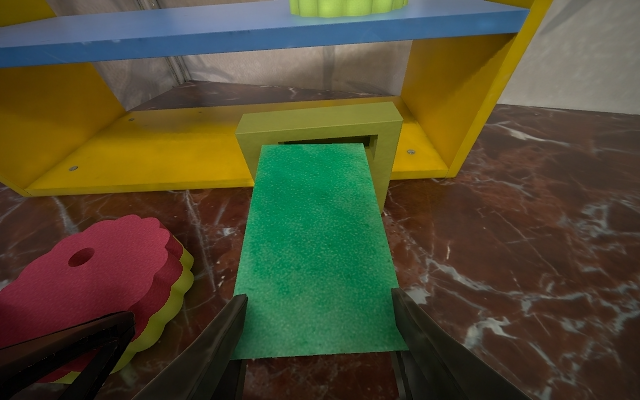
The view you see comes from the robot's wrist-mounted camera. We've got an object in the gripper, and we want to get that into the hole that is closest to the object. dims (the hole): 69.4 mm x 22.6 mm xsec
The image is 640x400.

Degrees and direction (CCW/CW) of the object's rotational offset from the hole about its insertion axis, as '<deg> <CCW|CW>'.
4 CW
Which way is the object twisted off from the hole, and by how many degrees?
Clockwise, 4°
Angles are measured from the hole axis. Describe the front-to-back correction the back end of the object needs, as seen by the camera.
Leaning toward the camera
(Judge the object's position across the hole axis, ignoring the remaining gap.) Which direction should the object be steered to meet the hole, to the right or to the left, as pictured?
It should be steered to the right.
